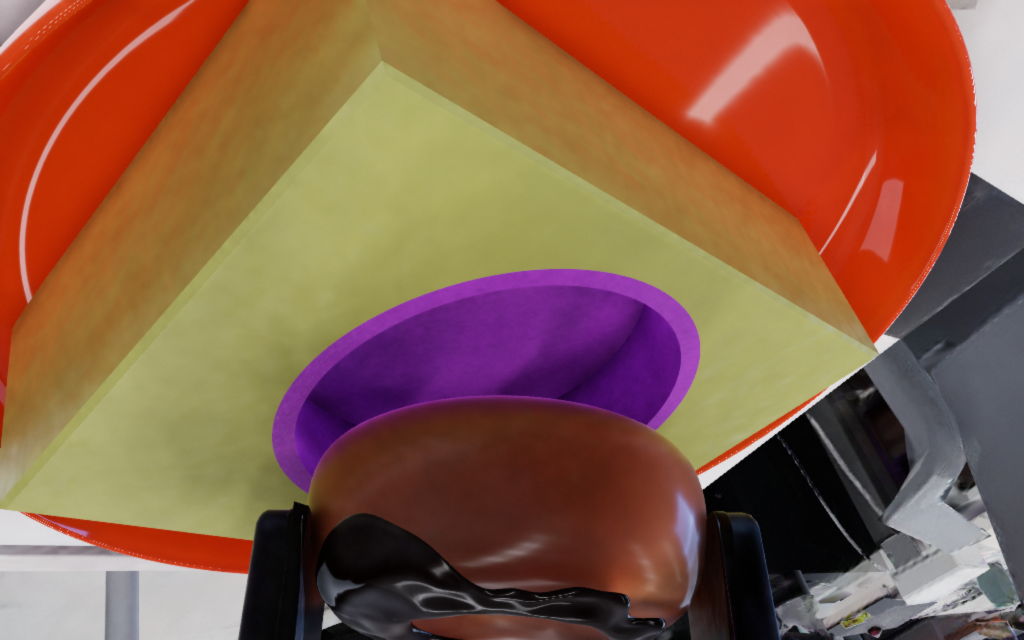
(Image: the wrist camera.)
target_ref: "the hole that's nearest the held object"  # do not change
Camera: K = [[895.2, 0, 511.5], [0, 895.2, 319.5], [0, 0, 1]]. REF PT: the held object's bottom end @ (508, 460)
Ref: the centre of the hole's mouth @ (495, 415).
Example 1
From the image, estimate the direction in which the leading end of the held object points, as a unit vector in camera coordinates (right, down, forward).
[0.02, -0.87, 0.50]
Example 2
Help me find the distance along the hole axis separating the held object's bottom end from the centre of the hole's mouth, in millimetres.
7.1 mm
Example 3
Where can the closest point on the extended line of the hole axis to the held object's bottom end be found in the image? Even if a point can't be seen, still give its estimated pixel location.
(505, 453)
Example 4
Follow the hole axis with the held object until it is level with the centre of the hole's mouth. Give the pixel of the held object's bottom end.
(497, 423)
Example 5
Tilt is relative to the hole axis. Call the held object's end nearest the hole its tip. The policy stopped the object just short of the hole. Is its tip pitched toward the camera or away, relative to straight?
Its tip is pitched toward the camera.
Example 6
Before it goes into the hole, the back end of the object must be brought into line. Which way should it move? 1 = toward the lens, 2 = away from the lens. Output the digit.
1
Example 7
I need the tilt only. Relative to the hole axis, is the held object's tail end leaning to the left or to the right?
Left
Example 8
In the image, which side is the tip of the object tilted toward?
Right
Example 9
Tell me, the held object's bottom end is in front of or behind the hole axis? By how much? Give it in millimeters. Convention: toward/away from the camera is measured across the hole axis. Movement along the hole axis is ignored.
Behind, 2.7 mm
